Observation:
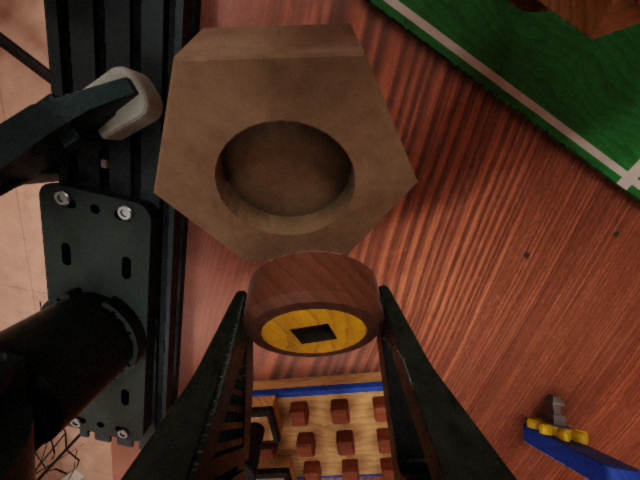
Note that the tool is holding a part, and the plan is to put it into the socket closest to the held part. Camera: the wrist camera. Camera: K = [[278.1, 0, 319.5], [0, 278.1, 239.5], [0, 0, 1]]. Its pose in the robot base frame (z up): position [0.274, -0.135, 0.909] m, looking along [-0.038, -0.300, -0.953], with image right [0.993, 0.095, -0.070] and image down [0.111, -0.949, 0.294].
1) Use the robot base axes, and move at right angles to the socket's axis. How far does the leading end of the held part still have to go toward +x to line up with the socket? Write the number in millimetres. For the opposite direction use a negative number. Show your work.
Move to the right ≈ -10.6 mm, along [0.99, 0.07, -0.14]
Move further from the camera ≈ -31.3 mm, along [-0.01, -0.86, -0.51]
x: -10.6 × 0.99 + -31.3 × -0.01 = -10.2 mm
=> -10.2
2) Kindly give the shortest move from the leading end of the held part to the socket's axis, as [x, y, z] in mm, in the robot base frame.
[-10.3, 26.2, 17.3]
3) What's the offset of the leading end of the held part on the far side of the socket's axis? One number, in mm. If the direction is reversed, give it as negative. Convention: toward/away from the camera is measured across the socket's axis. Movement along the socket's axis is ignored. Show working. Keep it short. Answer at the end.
Leading end at (313, 286), socket at (286, 188)
Gap along the axis ≈ 24.4 mm
Pushed straight in, it lands at (311, 242)
Its miss has a component of 53.3 px further from the camera
Scale that way ≈ 1.7 px/mm
Offset = 53.3 / 1.7 = 31.4 mm
=> +31.4
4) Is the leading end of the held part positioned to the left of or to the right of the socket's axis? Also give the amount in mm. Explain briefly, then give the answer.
Leading end at (313, 286), socket at (286, 188)
Gap along the axis ≈ 24.4 mm
Pushed straight in, it lands at (311, 242)
Its miss has a component of 24.9 px to the right
Scale that way ≈ 2.35 px/mm
Offset = 24.9 / 2.35 = 10.6 mm
=> Right, 10.6 mm
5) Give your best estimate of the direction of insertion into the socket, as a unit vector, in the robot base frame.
[-0.15, 0.50, -0.85]
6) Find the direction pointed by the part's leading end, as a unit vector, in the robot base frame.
[-0.14, 0.51, -0.85]
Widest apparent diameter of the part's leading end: 122 px
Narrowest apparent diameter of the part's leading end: 66 px
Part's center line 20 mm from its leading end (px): (314, 333)
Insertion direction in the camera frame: [-0.05, -0.74, 0.67]
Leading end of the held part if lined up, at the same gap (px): (284, 234)
